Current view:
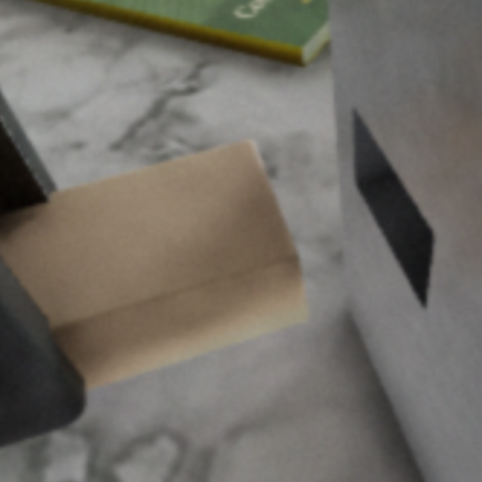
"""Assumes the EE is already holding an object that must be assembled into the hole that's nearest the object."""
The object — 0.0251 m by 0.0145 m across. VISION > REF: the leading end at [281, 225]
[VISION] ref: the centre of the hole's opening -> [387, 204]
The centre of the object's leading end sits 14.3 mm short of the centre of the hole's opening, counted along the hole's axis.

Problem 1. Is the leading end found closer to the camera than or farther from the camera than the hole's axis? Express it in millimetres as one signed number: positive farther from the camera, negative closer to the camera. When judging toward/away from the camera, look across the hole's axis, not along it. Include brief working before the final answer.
Leading end at [281, 225], hole at [387, 204]
Gap along the axis ≈ 14.3 mm
Pushed straight in, it lands at [373, 198]
Its miss has a component of 12.1 px farther from the camera
Scale that way ≈ 1.89 px/mm
Offset = 12.1 / 1.89 = 6.4 mm
=> 6.4
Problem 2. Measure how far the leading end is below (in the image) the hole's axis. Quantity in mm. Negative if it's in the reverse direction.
-1.4
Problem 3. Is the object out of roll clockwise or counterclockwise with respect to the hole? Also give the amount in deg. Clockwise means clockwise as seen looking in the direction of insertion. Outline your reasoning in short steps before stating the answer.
Across its leading end, its midline runs from [260, 171] to [306, 292]
Matched to the hole, that would run from [260, 170] to [306, 292]
So it's rolled about 1° counterclockwise
=> Counterclockwise, 1°
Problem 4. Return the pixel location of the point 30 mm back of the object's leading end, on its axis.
[73, 286]
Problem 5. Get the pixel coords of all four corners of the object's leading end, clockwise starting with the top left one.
[252, 135], [300, 257], [311, 321], [267, 202]
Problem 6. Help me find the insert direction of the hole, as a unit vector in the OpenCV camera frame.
[0.95, -0.28, 0.14]
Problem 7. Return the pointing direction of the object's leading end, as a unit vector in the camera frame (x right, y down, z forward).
[0.95, -0.28, 0.13]
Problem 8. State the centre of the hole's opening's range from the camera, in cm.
7.8 cm
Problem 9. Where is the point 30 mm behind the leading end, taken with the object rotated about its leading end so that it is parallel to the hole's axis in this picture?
[72, 286]
